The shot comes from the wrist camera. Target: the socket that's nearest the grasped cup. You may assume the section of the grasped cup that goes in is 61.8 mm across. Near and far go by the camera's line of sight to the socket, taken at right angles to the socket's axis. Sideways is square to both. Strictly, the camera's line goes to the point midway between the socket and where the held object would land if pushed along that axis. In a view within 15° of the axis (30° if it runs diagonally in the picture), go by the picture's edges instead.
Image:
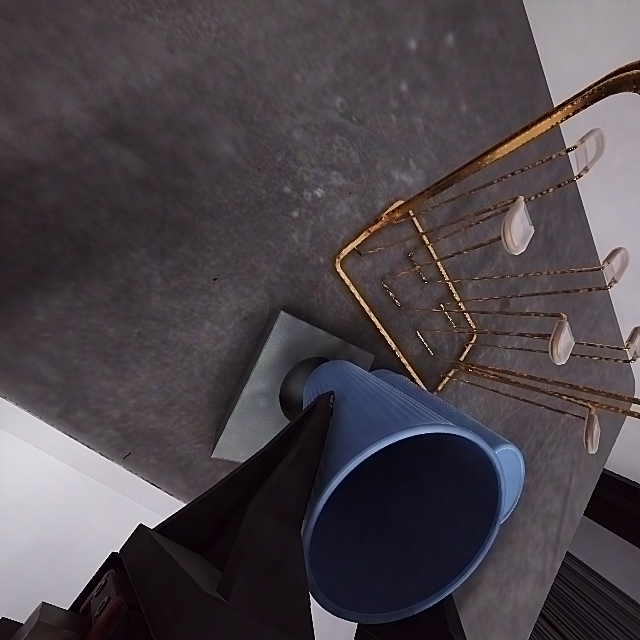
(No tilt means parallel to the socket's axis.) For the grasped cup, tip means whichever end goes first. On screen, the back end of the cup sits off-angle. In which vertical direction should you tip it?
Up
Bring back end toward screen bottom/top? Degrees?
Toward screen top, 10.7°
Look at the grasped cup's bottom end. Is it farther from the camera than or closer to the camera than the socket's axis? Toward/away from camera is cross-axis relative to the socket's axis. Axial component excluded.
Farther
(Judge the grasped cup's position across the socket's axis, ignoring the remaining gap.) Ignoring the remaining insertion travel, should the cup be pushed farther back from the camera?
No.
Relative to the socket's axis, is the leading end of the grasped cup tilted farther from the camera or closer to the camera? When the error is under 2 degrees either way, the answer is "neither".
Farther
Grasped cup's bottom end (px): (335, 390)
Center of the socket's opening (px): (315, 392)
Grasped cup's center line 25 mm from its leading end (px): (344, 406)
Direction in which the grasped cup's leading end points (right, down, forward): [-0.20, -0.15, 0.97]
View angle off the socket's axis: 29.8 degrees
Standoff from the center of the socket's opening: 8 mm
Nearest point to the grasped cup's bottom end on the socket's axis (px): (318, 395)
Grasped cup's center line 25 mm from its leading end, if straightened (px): (349, 402)
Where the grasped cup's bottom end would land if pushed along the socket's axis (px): (331, 387)
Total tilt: 11.0 degrees
